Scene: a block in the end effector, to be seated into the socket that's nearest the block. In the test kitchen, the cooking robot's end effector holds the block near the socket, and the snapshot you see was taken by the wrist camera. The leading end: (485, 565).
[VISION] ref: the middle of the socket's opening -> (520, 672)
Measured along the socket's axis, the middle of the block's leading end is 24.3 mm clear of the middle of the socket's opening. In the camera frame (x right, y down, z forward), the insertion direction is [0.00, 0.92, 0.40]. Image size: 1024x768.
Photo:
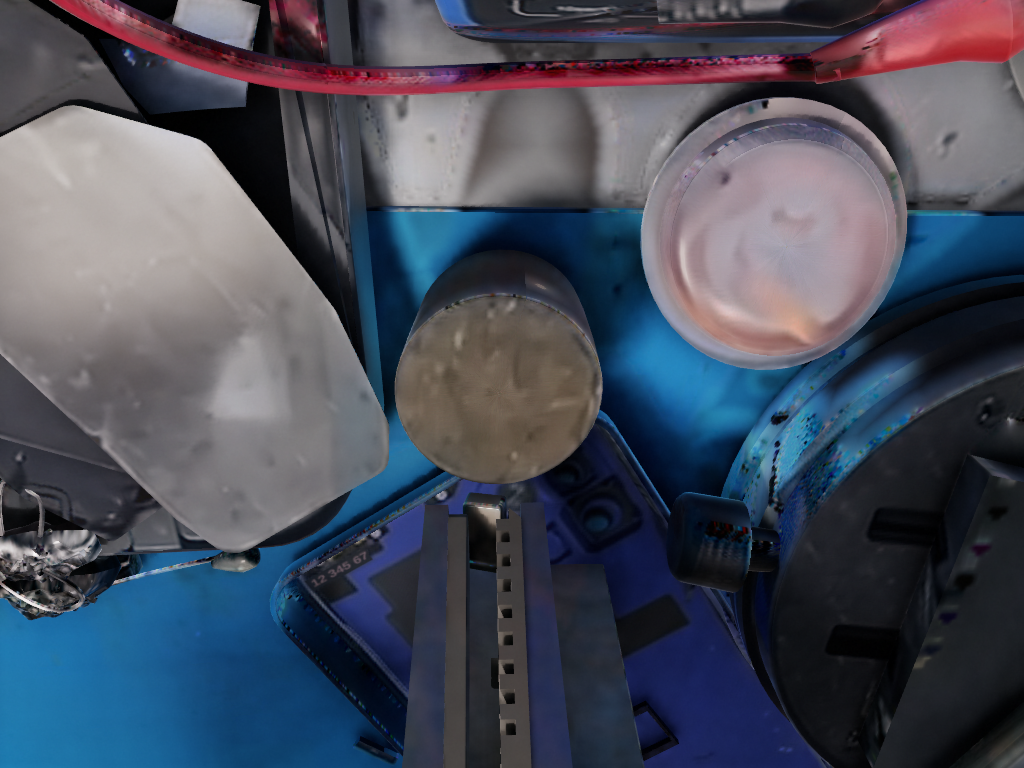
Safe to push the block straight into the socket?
Not yet. Twist the block 13° anticlockwise, as seen from its tail end. Move the block 6 mm to the right and 2 mm further from the camera. Then guide it straight in.

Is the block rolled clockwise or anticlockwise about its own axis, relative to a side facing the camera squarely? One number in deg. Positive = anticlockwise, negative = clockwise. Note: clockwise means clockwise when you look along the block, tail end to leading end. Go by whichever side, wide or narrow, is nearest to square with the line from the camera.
-13

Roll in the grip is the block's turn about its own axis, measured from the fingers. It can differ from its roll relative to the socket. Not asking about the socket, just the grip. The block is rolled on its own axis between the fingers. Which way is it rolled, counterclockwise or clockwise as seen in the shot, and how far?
Clockwise, 13°

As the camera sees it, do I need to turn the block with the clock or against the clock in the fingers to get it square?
against

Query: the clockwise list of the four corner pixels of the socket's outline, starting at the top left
(491, 657), (548, 657), (551, 687), (491, 688)

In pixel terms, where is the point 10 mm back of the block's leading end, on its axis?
(485, 513)

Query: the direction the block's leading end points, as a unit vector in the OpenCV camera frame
[-0.01, 0.92, 0.40]

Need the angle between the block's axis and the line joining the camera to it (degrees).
55°

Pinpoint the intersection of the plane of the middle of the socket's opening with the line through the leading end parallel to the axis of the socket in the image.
(487, 680)

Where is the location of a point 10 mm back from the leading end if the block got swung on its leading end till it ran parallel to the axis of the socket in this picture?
(484, 513)

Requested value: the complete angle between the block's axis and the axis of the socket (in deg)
0°
